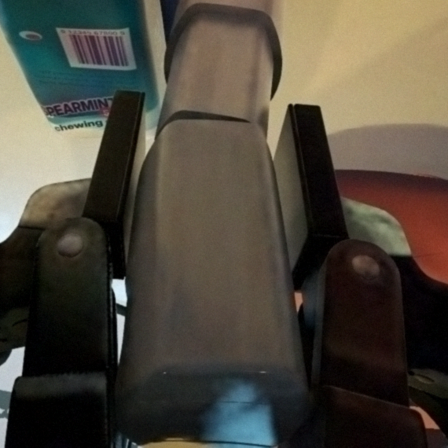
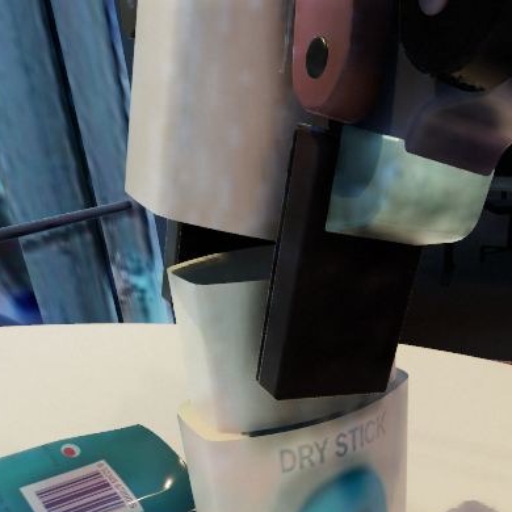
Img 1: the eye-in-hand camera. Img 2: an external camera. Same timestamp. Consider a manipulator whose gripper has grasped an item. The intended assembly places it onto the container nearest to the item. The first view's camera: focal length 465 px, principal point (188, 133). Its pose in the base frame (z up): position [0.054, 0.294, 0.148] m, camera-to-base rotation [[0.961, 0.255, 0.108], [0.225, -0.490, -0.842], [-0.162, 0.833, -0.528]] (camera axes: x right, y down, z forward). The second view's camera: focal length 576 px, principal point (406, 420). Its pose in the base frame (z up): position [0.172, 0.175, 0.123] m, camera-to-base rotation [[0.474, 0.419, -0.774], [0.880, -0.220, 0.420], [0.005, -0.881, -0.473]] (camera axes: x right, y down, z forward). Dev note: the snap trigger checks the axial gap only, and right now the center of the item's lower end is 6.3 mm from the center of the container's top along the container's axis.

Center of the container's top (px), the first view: (207, 166)
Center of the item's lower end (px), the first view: (204, 196)
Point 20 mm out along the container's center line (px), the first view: (192, 254)
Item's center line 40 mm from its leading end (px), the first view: (208, 402)
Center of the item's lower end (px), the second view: (277, 222)
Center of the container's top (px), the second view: (289, 257)
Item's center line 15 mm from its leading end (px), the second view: (293, 128)
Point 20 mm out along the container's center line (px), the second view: (277, 132)
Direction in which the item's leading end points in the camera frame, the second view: [-0.27, 0.86, 0.42]
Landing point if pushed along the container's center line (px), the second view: (280, 260)
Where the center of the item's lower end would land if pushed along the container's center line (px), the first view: (208, 170)
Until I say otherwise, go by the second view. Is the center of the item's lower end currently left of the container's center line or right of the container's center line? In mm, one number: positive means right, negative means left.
-1.5
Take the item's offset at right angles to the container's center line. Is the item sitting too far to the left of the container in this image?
Yes
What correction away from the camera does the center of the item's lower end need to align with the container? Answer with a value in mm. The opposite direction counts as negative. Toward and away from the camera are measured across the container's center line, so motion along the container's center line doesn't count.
1.3
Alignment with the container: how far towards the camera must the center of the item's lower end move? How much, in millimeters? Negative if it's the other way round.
-1.3
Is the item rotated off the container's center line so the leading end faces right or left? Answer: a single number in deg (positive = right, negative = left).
-16
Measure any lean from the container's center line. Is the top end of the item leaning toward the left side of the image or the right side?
Right side
